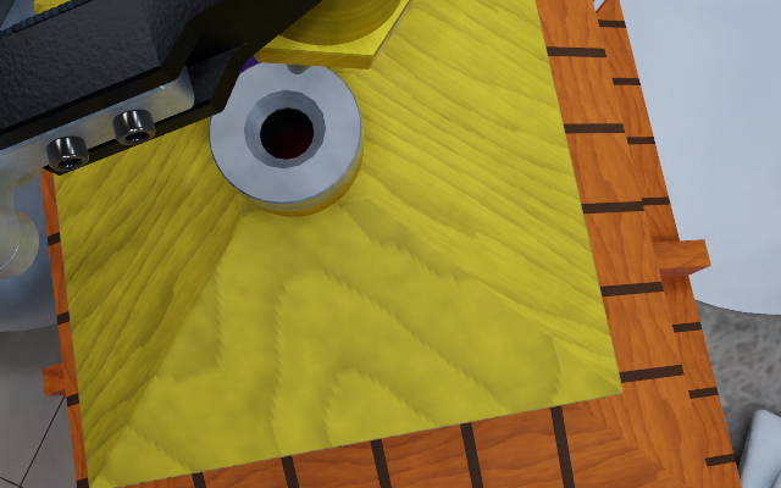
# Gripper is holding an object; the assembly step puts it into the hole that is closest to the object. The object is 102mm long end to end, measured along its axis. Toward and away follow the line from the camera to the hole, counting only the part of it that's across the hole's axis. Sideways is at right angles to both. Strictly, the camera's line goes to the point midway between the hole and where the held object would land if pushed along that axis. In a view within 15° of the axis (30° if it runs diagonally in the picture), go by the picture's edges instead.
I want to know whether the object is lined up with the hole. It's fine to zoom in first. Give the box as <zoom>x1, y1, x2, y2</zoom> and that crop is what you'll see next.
<zoom>170, 0, 390, 220</zoom>
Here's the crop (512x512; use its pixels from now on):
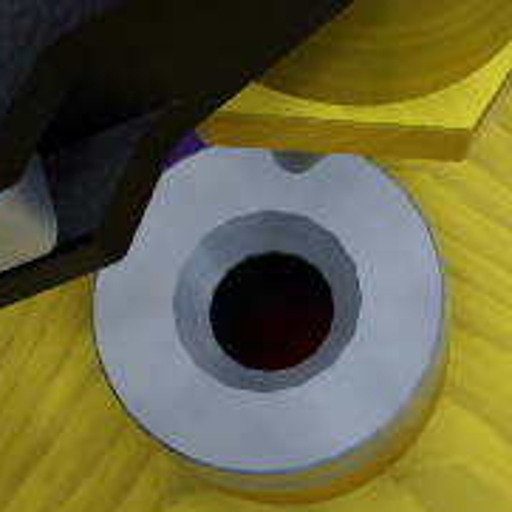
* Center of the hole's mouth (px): (266, 300)
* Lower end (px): (295, 152)
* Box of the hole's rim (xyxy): [180, 217, 354, 385]
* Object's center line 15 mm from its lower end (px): (313, 68)
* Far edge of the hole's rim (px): (235, 224)
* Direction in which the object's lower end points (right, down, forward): [-0.16, 0.27, 0.95]
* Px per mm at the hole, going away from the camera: 11.3
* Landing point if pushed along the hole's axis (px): (321, 221)
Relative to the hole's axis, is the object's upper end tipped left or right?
Right
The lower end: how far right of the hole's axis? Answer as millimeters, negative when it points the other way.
6.8
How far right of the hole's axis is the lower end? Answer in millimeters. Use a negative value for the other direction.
6.8
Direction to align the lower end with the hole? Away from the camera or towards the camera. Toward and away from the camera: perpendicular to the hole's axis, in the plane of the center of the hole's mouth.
Towards
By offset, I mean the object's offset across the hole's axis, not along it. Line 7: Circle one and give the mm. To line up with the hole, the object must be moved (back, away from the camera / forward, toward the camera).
Forward, toward the camera, 4.7 mm
